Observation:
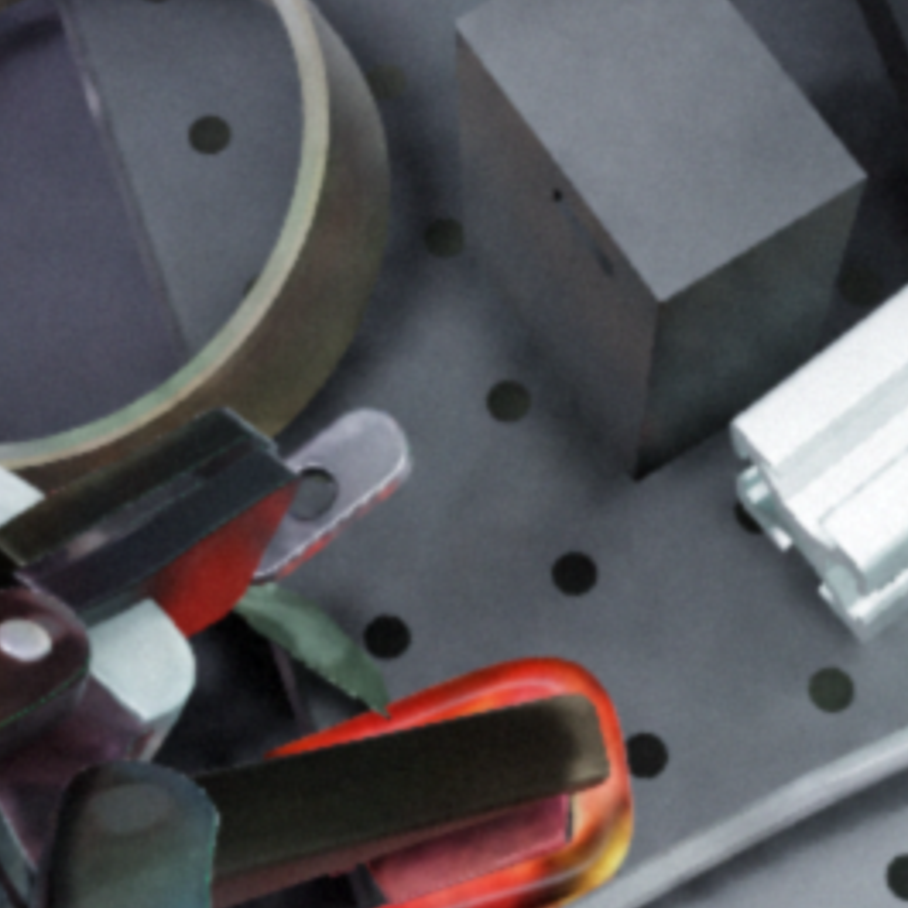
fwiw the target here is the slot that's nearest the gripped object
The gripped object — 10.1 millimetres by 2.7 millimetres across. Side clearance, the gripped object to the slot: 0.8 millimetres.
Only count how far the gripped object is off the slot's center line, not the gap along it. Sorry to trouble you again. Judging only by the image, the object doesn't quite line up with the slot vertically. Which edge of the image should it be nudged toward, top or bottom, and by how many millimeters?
Top, 8.0 mm
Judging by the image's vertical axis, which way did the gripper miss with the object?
Down
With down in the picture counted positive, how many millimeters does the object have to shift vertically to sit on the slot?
-8.0 mm
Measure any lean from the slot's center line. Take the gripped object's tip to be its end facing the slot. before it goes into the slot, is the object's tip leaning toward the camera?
yes
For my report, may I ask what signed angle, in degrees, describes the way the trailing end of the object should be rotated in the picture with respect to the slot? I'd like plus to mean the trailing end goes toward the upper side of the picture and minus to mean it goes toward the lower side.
+7°
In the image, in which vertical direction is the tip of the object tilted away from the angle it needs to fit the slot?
Up
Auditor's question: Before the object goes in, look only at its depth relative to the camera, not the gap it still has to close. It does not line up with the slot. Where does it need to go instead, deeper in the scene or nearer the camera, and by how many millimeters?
Deeper in the scene, 5.6 mm
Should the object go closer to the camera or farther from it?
Farther
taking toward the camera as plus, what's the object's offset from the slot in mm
+5.6 mm
